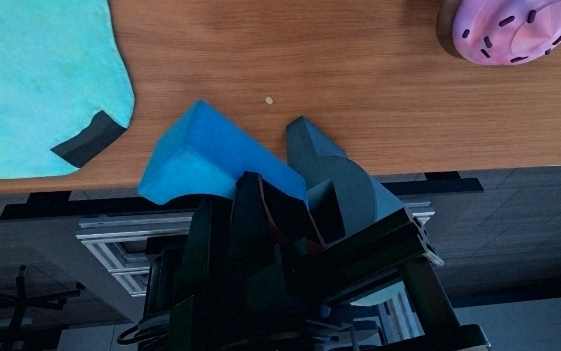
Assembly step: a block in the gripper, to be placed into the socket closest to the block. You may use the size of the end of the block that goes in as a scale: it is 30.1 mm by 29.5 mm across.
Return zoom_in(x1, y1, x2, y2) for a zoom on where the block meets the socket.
zoom_in(90, 20, 380, 310)
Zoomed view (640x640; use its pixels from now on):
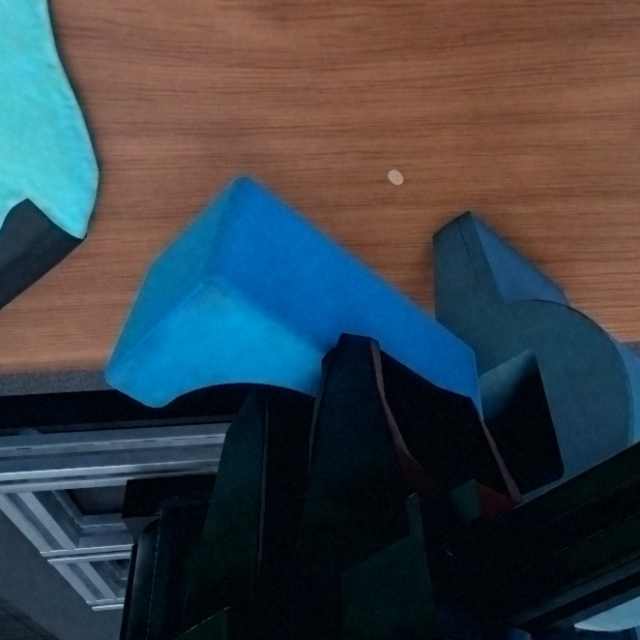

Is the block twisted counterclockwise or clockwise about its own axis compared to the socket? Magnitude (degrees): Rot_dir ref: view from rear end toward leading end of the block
5° counterclockwise

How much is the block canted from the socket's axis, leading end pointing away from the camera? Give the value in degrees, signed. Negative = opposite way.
-9

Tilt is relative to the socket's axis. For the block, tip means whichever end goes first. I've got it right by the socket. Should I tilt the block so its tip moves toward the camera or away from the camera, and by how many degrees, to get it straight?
Tip away from the camera, 9°

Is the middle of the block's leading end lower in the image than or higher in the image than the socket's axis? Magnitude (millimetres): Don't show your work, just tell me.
6.0 mm lower

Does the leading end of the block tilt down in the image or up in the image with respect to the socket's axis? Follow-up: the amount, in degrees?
8° down

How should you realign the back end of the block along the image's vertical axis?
Tilt it down

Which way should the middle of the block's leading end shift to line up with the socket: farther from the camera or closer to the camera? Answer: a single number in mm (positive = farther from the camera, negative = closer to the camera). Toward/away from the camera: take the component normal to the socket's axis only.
-0.1
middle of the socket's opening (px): [489, 436]
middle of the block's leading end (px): [429, 439]
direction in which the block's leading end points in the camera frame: [0.67, 0.54, 0.51]
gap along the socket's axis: 15.8 mm
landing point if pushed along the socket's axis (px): [476, 461]
